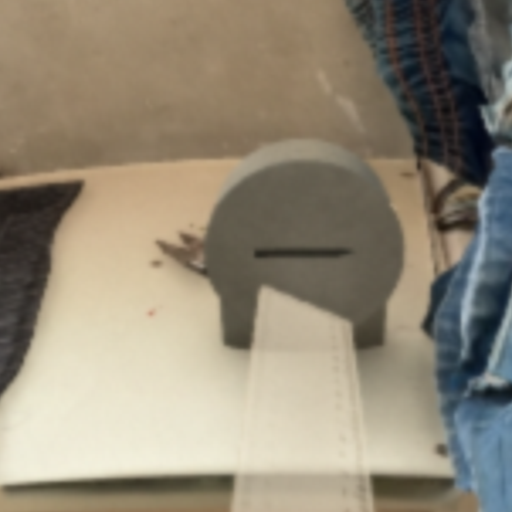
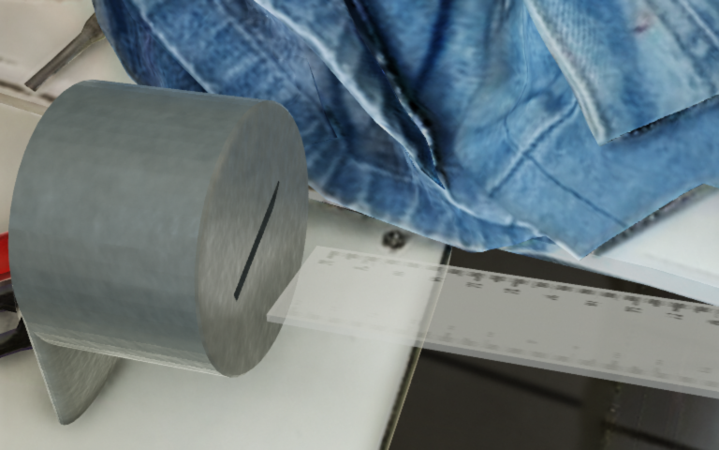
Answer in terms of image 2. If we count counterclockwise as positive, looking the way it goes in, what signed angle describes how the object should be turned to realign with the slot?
25°
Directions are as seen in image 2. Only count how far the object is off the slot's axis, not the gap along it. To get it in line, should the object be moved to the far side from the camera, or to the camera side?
To the camera side, 16.2 mm.
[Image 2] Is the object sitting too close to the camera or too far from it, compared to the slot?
Too far
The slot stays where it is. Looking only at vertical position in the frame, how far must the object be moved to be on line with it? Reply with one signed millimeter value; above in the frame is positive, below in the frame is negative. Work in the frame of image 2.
+9.2 mm
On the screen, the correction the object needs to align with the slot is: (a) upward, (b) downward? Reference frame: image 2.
(a) upward
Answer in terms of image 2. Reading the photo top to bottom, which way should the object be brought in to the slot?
Toward the top
